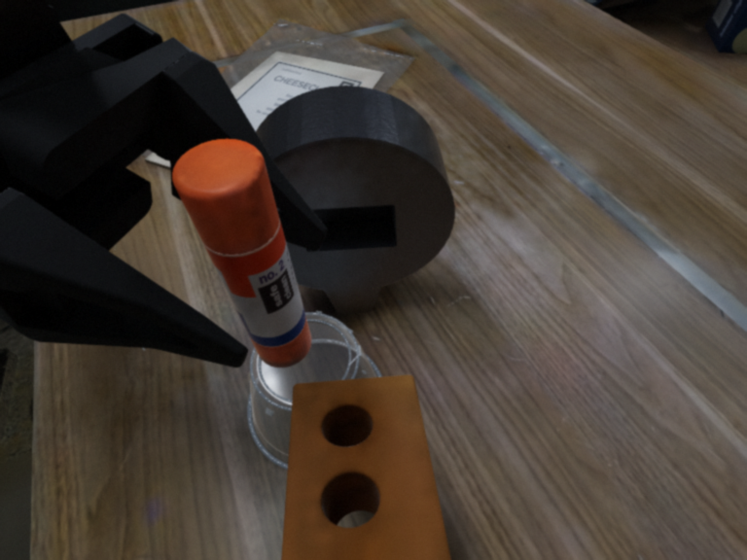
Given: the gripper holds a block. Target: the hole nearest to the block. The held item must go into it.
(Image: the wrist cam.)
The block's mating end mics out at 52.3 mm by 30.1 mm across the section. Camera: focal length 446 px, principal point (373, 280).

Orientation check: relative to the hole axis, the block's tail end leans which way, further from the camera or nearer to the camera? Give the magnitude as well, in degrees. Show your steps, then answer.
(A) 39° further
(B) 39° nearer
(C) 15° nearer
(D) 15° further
If it were straight, the block would be seen about 68° from end-on
It's seen about 53° from end-on
Its tail end leans 68 - 53 = 15° nearer to the camera, so its leading end points further from the camera
Answer: C
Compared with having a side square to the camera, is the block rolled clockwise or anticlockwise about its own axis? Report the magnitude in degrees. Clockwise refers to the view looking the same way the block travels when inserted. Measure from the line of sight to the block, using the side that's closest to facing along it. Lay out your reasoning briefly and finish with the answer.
Across its leading end, its midline runs from (297, 404) to (416, 395)
Square to the camera, that would run from (297, 404) to (416, 395)
So it's rolled about 0°
Answer: 0°
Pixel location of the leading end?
(357, 400)
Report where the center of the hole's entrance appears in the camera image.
(348, 229)
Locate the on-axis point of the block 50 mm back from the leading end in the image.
(365, 518)
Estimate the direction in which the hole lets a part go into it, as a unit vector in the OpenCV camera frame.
[-0.08, -0.79, 0.61]
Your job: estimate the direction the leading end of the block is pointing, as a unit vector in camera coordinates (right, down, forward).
[-0.08, -0.61, 0.79]
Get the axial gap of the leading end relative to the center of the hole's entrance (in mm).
103.1 mm
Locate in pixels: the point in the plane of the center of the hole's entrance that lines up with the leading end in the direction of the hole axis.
(347, 228)
